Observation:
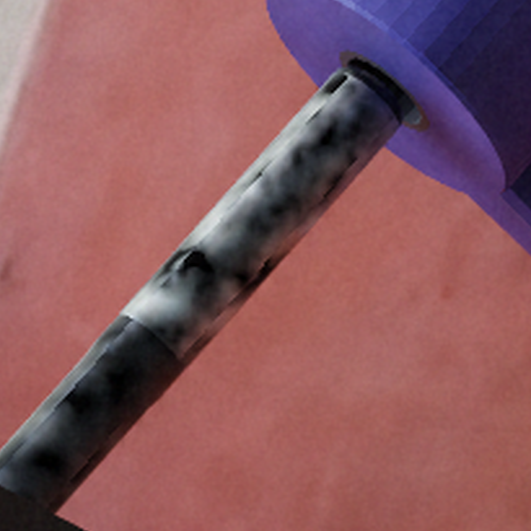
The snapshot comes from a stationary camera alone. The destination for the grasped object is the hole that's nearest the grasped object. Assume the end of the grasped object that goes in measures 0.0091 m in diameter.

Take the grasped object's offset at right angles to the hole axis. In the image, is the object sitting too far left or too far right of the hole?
Left
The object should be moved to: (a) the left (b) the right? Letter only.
b
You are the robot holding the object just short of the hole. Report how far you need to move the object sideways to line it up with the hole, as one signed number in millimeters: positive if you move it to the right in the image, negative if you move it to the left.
+0.7 mm
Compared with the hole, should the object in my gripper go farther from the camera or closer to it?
It should go farther from the camera.
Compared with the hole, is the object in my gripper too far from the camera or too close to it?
It's too close to the camera.
